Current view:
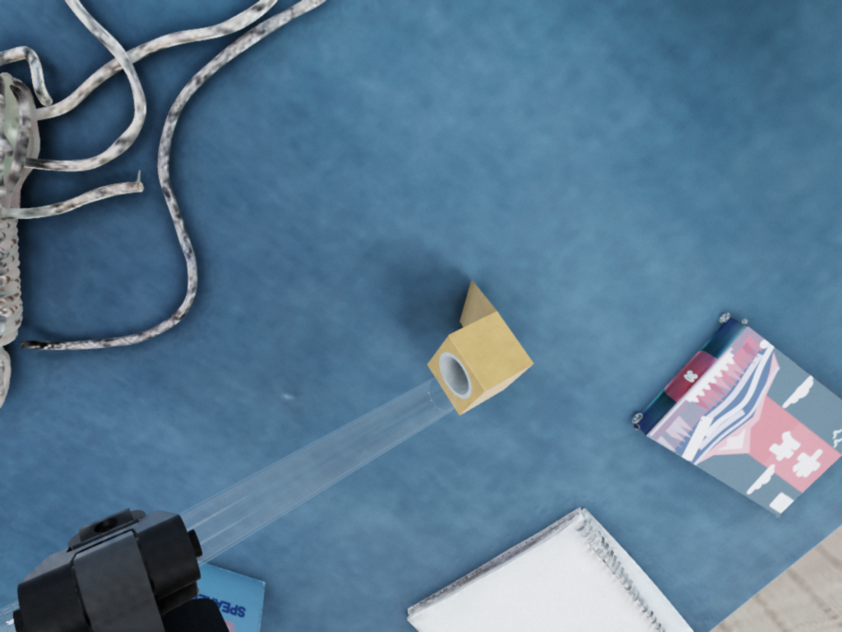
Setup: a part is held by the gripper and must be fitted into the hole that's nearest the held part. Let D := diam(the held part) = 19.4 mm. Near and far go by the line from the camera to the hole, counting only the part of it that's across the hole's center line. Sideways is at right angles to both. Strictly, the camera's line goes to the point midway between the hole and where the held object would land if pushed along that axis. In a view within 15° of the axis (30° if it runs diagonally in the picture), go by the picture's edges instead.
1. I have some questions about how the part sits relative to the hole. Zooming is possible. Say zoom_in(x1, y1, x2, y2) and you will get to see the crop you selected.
zoom_in(280, 310, 470, 500)
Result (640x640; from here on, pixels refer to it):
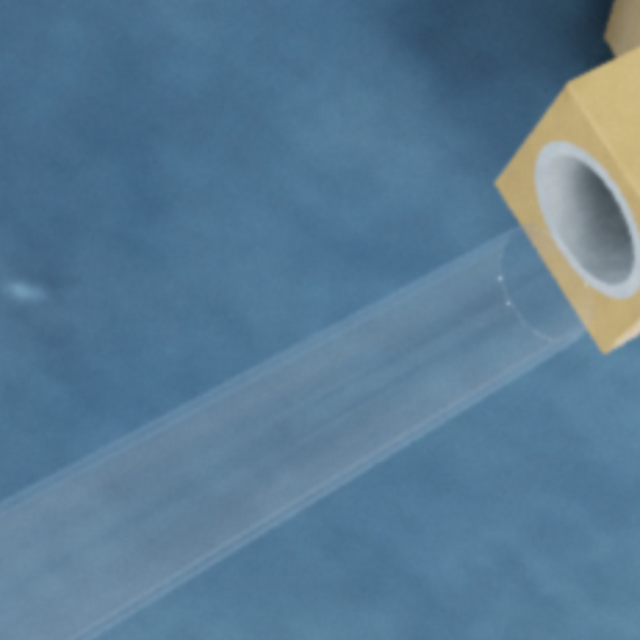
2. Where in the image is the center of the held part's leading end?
(545, 283)
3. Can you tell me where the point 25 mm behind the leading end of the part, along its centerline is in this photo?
(429, 350)
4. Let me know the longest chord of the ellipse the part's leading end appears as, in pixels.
128
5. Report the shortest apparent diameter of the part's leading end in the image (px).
81
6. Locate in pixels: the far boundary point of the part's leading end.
(510, 302)
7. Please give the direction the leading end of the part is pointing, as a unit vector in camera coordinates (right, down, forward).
[0.69, -0.28, 0.66]
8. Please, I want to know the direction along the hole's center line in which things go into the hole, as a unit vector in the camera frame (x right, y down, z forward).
[0.80, -0.37, 0.47]
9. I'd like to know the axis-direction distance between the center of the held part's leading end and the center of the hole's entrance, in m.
0.005
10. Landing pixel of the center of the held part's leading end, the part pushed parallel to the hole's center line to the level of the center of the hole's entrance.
(569, 270)
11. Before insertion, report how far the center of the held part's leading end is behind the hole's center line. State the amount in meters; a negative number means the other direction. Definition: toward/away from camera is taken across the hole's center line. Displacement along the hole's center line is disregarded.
0.013
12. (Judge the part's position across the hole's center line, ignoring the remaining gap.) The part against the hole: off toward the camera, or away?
away
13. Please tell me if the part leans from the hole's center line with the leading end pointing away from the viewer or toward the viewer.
Away
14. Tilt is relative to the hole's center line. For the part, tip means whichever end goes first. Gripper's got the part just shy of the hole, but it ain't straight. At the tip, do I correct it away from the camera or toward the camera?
Toward
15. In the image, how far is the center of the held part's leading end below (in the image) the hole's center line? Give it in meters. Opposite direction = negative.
0.005
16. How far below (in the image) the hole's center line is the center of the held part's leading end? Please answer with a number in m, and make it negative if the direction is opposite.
0.005
